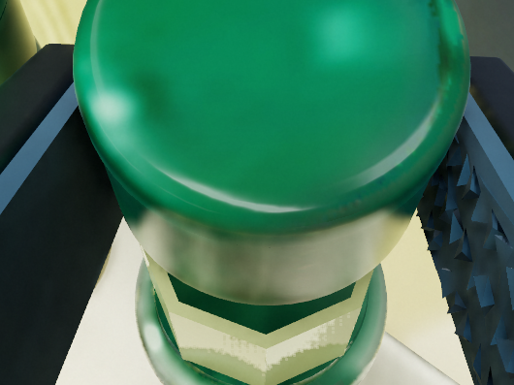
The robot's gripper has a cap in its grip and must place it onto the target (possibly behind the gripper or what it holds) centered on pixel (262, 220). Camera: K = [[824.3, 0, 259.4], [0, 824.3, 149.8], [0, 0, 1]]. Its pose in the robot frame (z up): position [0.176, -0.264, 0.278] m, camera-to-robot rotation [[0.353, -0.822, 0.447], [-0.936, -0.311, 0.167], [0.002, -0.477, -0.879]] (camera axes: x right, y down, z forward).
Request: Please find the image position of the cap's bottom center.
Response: (267, 156)
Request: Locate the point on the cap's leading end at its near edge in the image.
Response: (265, 306)
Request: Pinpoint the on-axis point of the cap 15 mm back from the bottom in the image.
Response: (270, 86)
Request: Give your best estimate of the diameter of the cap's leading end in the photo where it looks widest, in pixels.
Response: 308
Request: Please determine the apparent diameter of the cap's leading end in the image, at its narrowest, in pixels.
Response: 275
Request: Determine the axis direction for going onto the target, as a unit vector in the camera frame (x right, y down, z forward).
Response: [0.00, 0.48, 0.88]
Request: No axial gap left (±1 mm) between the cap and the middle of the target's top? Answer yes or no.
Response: no
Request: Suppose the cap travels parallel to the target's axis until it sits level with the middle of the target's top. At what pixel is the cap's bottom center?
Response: (267, 172)
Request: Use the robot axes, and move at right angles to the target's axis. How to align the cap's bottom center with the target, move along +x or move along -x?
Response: -x
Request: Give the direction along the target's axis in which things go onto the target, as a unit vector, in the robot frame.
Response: [0.00, 0.00, -1.00]
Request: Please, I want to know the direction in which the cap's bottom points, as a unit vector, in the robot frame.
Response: [0.02, 0.02, -1.00]
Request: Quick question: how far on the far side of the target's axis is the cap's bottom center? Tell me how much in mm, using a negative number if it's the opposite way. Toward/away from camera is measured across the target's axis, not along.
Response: +6.1
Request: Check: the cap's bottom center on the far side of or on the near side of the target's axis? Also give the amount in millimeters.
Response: 6.1 mm to the far side
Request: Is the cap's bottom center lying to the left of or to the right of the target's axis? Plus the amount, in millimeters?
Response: 0.5 mm right
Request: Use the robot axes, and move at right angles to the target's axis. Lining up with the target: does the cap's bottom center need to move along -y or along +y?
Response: -y
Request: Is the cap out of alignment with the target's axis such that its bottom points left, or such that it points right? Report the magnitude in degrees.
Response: 0°
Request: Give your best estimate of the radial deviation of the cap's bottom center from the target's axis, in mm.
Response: 6.1
